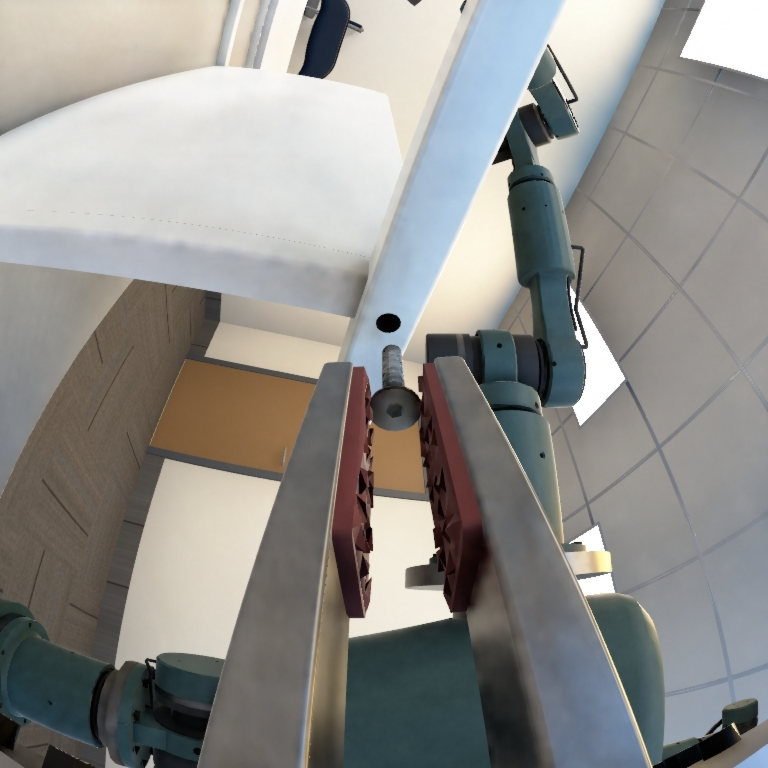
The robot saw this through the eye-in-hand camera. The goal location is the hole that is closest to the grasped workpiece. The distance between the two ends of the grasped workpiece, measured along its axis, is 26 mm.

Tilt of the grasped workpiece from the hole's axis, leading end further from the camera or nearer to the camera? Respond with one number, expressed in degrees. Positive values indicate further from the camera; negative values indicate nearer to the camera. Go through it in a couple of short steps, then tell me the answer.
If it were straight, the grasped workpiece would be seen about 43° from end-on
It's seen about 25° from end-on
Its tail end leans 43 - 25 = 18° nearer to the camera, so its leading end points further from the camera
Answer: 18

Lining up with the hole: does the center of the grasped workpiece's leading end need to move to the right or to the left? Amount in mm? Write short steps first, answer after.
Leading end at (391, 352), hole at (388, 323)
Gap along the axis ≈ 7.4 mm
Pushed straight in, it lands at (391, 332)
Its miss has a component of 2.3 px to the right
Scale that way ≈ 3.88 px/mm
Offset = 2.3 / 3.88 = 0.6 mm
Answer: 0.6 mm left

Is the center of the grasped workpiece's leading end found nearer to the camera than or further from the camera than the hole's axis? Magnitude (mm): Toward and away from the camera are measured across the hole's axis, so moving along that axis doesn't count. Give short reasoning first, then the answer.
Leading end at (391, 352), hole at (388, 323)
Gap along the axis ≈ 7.4 mm
Pushed straight in, it lands at (391, 332)
Its miss has a component of 9.8 px further from the camera
Scale that way ≈ 2.98 px/mm
Offset = 9.8 / 2.98 = 3.3 mm
Answer: 3.3 mm further

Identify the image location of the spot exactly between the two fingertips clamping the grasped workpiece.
(395, 403)

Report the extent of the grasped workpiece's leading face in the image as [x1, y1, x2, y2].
[382, 343, 401, 360]

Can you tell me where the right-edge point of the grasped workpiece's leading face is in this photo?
(401, 351)

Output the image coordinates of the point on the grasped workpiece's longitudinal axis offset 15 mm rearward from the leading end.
(393, 382)

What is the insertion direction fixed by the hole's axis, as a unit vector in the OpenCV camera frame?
[-0.01, -0.74, 0.67]

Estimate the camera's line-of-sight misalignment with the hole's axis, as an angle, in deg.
39

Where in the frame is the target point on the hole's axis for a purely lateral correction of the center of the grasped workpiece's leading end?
(389, 342)
